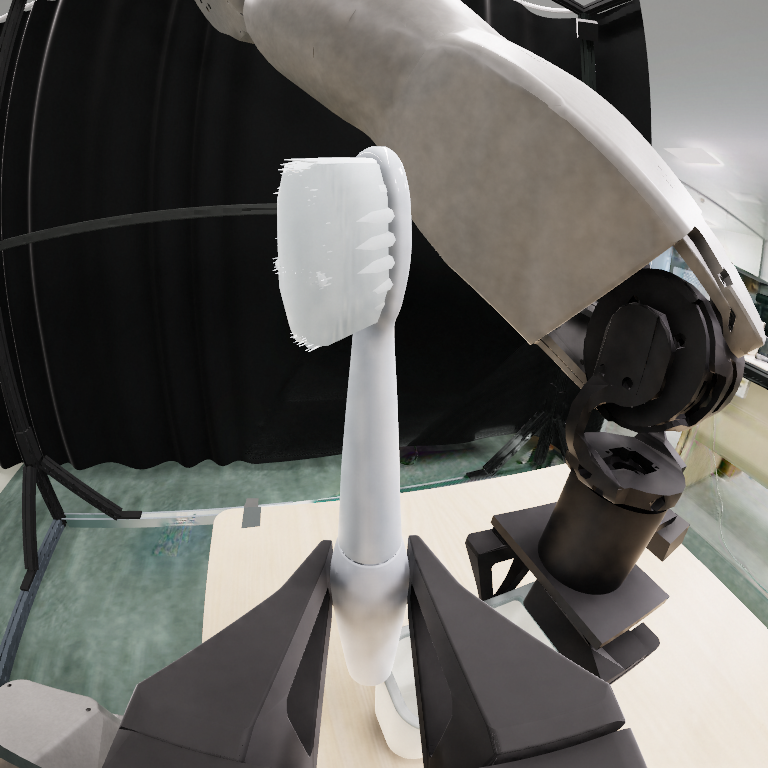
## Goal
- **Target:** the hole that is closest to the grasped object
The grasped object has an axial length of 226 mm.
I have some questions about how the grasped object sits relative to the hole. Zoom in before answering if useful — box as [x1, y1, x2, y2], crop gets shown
[250, 508, 510, 768]
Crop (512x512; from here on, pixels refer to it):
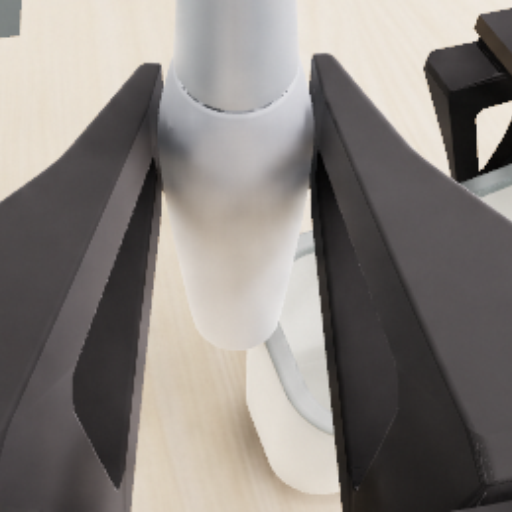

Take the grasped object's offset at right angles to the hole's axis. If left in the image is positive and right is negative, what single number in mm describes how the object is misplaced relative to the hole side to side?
+29 mm

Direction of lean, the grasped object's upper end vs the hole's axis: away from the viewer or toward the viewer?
Toward

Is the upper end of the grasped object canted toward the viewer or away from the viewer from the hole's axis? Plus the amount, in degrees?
Toward, 12 deg

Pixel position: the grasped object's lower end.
(236, 313)

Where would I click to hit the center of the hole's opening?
(335, 333)

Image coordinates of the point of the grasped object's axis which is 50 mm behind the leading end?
(235, 269)

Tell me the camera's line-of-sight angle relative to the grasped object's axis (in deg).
12 deg

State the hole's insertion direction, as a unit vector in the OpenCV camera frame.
[-0.05, 0.92, 0.38]

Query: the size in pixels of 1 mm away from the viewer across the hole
2.8

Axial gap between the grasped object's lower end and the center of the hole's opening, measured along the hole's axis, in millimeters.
11 mm

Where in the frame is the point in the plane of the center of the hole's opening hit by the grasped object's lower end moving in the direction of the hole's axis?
(235, 327)

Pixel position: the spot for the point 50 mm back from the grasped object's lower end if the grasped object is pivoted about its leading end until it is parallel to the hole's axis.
(241, 230)
